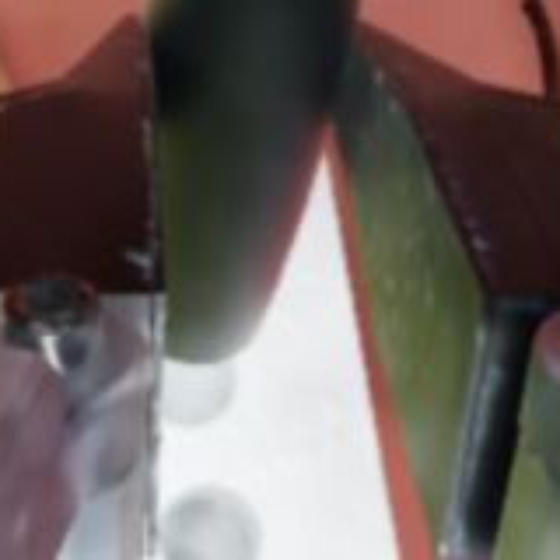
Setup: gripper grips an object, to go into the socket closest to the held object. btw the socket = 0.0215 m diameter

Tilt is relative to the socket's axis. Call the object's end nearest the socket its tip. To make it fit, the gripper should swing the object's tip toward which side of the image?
Right
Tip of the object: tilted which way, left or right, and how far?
2° to the left
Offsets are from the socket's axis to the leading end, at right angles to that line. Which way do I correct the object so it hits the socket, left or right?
right
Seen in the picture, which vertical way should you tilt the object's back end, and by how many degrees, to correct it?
Down, 8°
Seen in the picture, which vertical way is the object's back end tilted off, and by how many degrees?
Up, 8°
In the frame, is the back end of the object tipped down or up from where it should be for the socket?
up
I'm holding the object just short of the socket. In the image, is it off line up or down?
down
